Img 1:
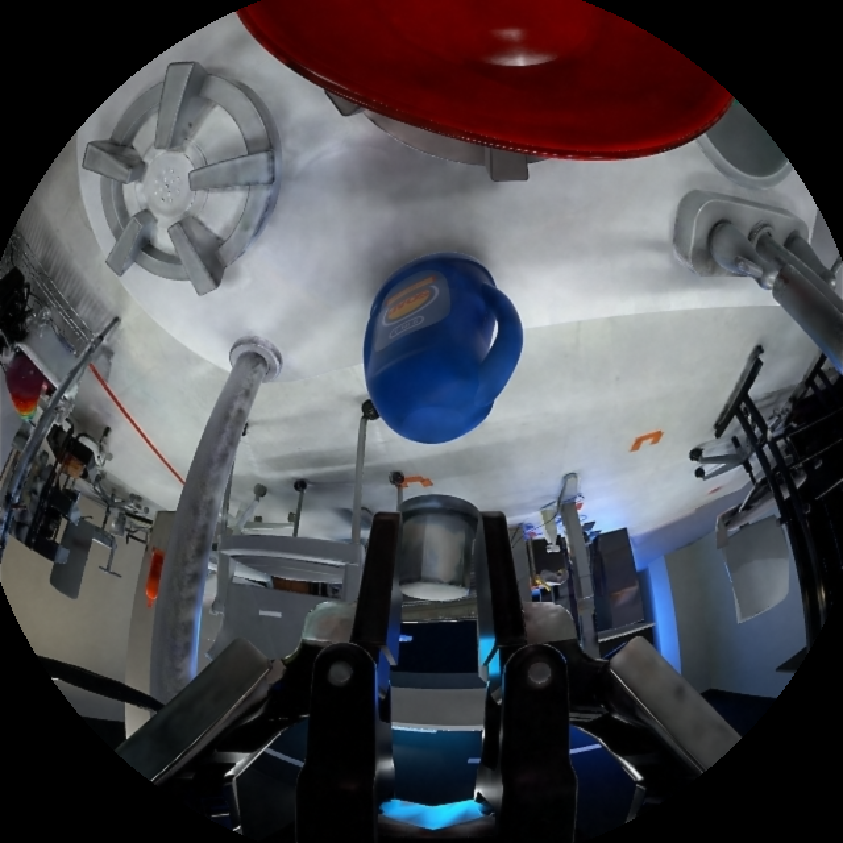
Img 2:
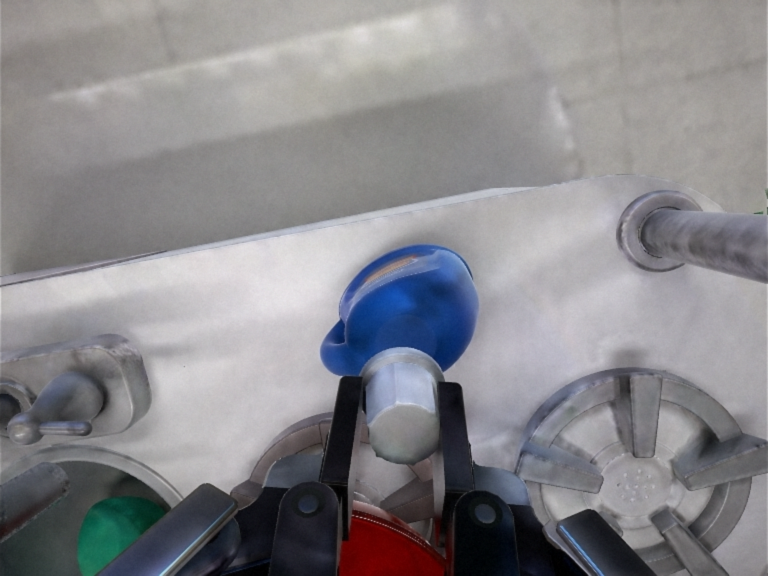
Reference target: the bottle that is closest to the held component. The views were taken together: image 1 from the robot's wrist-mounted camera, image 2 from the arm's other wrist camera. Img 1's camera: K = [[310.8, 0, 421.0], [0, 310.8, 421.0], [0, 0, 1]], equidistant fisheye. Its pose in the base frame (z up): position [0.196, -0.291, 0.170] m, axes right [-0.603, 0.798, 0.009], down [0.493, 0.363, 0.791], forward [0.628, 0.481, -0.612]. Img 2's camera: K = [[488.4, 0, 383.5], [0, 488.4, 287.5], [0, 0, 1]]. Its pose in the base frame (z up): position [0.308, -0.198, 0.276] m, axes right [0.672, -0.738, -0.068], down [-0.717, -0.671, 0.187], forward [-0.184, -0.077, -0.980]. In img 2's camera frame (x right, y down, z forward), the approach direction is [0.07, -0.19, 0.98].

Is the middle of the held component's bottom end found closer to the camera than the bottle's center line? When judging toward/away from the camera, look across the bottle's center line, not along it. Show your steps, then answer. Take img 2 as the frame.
Img 2: leading end at (401, 384), bottle at (404, 344)
Img 1: leading end at (438, 517), bottle at (434, 426)
Let g be the gap along the axis, d the offset away from img 2's camera, and s the offset to the right in img 2
s ≈ 0.0 mm
In img 2 it looks 12.2 mm out along the axis: 0.3 g + 0.95 d = 12.2
In img 1 it looks 27.5 mm out along the axis: 0.8 g - 0.6 d - 0.03 s = 27.5
Solving: g = 35.6 mm, d = 1.6 mm
So: no

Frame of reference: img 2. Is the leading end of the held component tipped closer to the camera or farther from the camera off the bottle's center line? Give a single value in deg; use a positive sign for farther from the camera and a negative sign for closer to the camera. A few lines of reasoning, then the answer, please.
If it were straight, the held component would be seen about 22° from end-on
It's seen about 32° from end-on
Its rear end leans 32 - 22 = 10° farther from the camera, so its leading end points closer to the camera
So: -10

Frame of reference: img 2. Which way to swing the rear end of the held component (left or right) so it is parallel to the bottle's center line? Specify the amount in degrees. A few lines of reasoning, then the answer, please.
Leading end at (401, 384)
20 mm back along its center line: (404, 426)
If it were straight, that would be at (398, 414)
The difference has a component of 7.4 px right
At about 3.84 px/mm, that's 7.4 / 3.84 = 1.9 mm
Its rear end leans asin(1.9 / 20) = 5° that way, so its leading end points left
So: 5° left
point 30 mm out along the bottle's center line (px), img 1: (437, 502)
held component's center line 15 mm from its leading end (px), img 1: (434, 562)
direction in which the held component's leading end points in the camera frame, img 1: [0.09, -0.68, 0.73]
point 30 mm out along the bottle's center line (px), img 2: (402, 373)
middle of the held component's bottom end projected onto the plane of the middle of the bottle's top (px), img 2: (404, 348)
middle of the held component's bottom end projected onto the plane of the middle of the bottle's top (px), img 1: (434, 423)
